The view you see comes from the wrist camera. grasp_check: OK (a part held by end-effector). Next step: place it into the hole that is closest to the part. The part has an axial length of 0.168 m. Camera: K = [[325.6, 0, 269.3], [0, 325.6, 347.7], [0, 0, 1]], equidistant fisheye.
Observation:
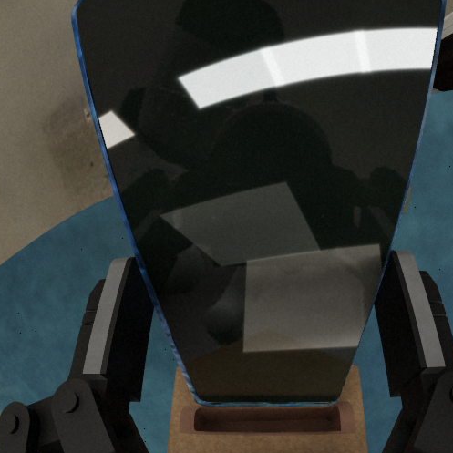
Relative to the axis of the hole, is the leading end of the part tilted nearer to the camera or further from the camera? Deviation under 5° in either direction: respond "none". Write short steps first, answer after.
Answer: Leading end at (265, 400)
50 mm back along its center line: (263, 340)
If it were straight, that would be at (264, 354)
The difference has a component of 14.3 px further from the camera
At about 2.35 px/mm, that's 14.3 / 2.35 = 6.1 mm
Its back end leans asin(6.1 / 50) = 7° that way, so its leading end points nearer to the camera
Answer: Nearer
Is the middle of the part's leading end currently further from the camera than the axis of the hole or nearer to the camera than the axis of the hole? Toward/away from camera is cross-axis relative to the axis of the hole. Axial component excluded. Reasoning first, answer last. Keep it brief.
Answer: Leading end at (265, 400), hole at (267, 418)
Gap along the axis ≈ 6.2 mm
Pushed straight in, it lands at (266, 403)
Its miss has a component of 14.7 px further from the camera
Scale that way ≈ 1.82 px/mm
Offset = 14.7 / 1.82 = 8.1 mm
Answer: Further
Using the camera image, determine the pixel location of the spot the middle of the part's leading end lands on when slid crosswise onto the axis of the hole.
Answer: (267, 415)
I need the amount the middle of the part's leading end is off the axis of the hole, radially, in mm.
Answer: 8.1 mm
